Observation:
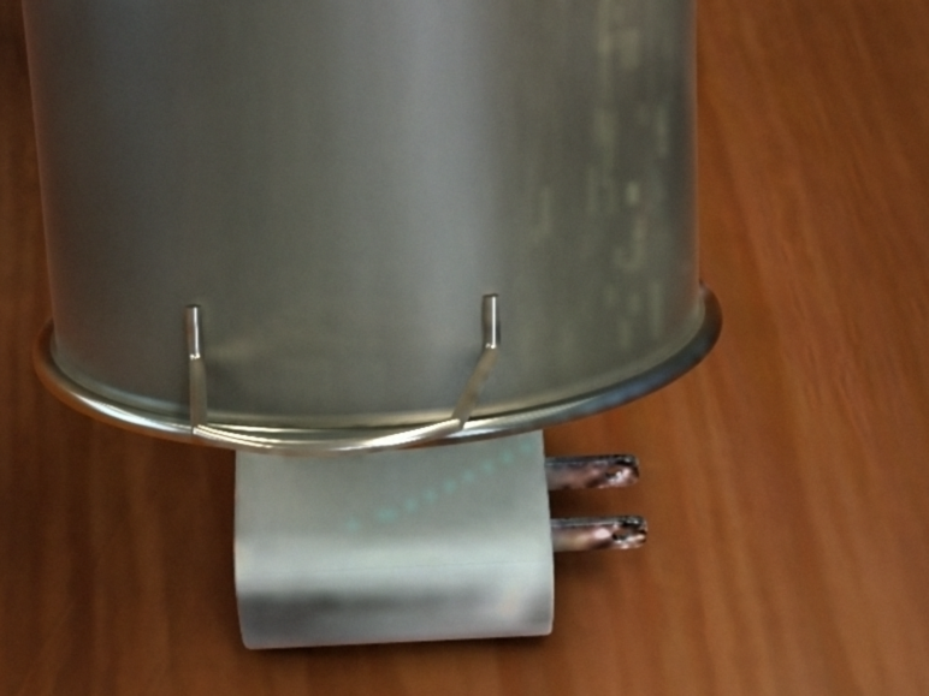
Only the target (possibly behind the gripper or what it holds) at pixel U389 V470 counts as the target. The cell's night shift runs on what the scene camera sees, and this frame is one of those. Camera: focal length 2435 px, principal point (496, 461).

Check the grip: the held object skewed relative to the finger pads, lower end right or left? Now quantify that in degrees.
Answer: left, 1 degree

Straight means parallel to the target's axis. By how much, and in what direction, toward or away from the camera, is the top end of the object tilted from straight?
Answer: 28° away from the camera

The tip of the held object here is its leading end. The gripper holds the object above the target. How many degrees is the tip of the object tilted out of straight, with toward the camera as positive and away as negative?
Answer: +28°

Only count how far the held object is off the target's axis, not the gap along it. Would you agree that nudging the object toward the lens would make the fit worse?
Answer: Yes

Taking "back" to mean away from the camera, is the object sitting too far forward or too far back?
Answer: too far forward
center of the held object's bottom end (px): (380, 334)
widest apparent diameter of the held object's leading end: 690 px
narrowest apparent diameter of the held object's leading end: 211 px
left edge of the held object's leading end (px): (27, 353)
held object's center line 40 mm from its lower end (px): (364, 51)
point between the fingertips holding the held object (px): (399, 155)
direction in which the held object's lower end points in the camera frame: [0.04, 0.94, 0.35]
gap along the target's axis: 34.1 mm
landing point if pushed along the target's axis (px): (390, 493)
